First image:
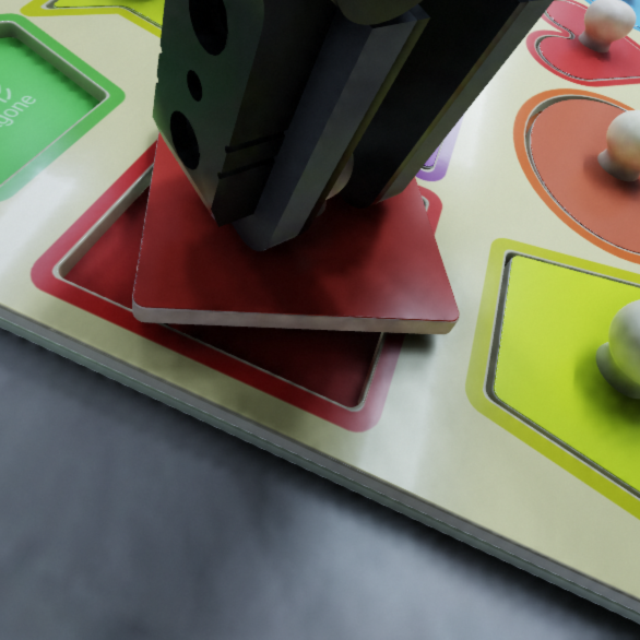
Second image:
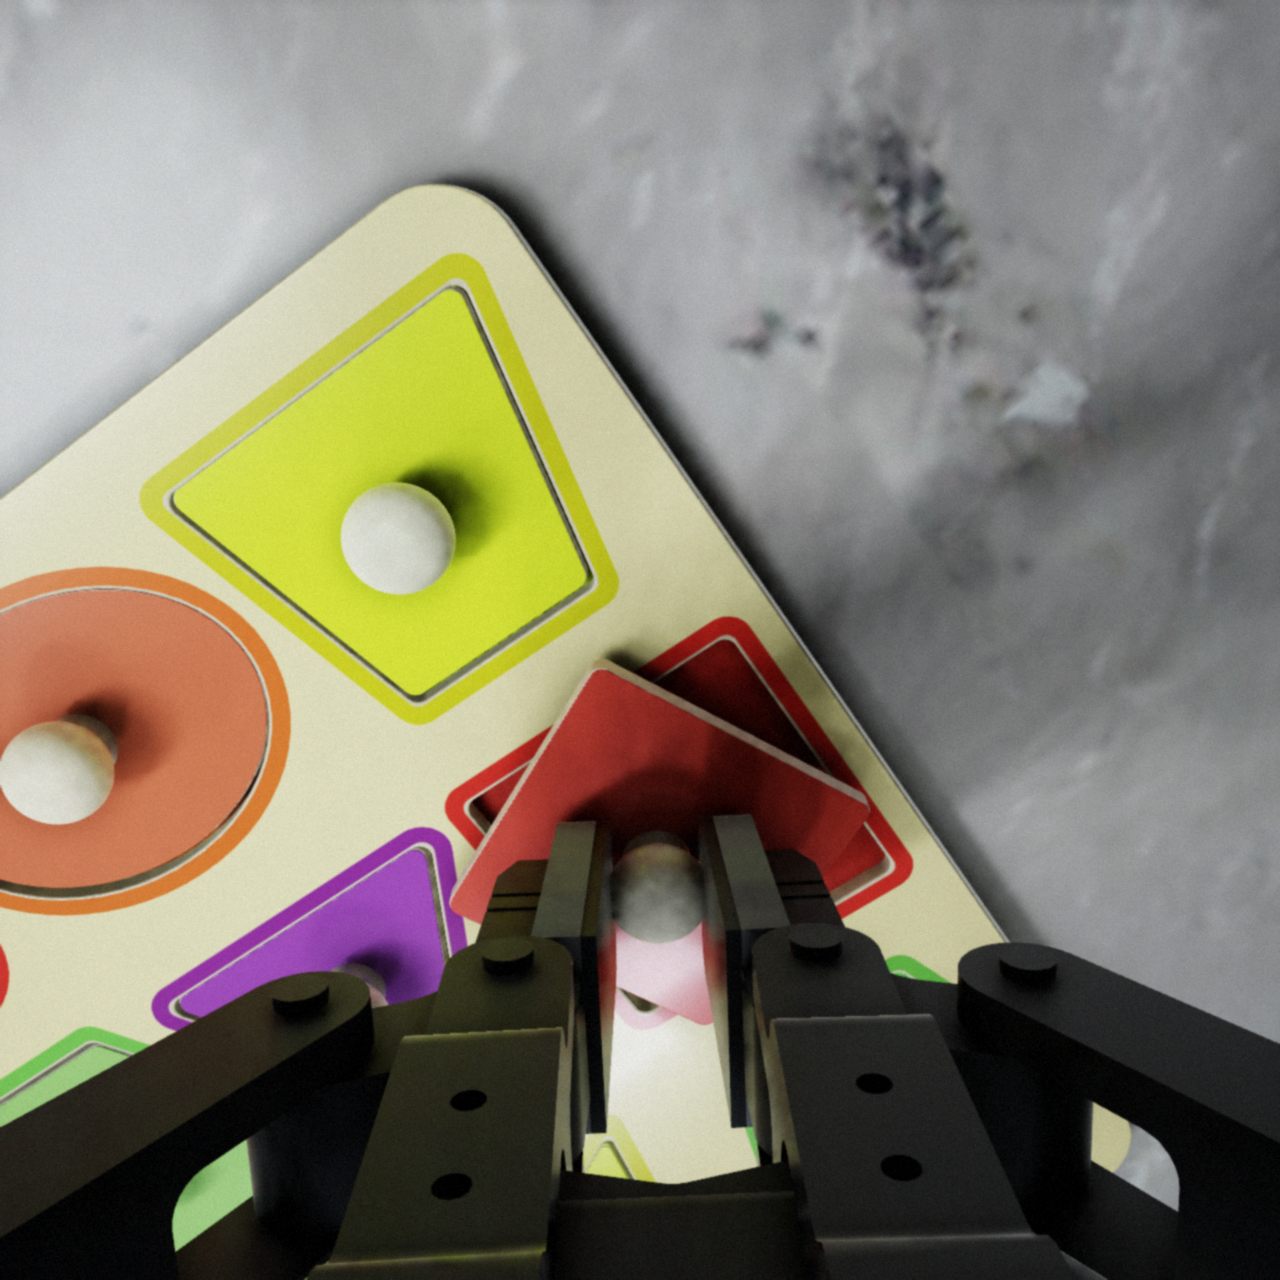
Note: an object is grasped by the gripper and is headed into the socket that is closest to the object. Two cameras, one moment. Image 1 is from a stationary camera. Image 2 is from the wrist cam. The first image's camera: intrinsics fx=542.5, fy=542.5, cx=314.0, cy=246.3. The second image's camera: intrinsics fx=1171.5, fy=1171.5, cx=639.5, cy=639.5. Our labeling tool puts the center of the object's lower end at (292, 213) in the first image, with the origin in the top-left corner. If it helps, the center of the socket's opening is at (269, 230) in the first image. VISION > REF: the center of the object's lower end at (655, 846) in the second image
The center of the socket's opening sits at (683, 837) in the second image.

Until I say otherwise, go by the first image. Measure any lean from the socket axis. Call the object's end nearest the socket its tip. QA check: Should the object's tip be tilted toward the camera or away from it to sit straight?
The tip should be tilted 2.2° away from the camera.

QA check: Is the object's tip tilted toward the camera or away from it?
The tip is tilted 2.2° toward the camera.

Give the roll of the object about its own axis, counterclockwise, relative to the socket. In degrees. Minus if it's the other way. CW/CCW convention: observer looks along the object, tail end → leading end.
25.2

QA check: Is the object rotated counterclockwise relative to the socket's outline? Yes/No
Yes

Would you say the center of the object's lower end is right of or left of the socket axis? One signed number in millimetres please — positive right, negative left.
2.8

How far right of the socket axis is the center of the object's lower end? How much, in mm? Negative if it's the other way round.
2.8

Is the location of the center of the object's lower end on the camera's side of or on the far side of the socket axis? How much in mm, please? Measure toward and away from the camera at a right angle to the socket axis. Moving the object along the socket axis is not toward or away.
far side, 2.7 mm

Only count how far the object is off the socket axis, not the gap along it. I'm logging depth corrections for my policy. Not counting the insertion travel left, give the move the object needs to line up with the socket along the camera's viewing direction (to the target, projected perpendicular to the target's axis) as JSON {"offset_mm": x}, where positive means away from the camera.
{"offset_mm": -2.7}
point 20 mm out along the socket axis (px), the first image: (293, 127)
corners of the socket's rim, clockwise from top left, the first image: (207, 107), (428, 199), (359, 412), (50, 273)
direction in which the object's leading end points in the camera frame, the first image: [-0.21, 0.66, 0.72]
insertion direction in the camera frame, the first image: [-0.22, 0.63, 0.74]
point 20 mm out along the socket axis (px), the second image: (694, 922)
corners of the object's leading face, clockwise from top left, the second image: (597, 653), (870, 796), (707, 1013), (447, 895)
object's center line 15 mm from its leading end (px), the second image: (659, 912)
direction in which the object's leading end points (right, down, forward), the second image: [-0.02, -0.39, 0.92]
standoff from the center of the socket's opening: 2.2 mm
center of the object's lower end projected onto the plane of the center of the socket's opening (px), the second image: (655, 838)
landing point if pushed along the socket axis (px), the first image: (289, 223)

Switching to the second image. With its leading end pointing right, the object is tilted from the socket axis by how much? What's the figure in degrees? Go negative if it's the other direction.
1.3
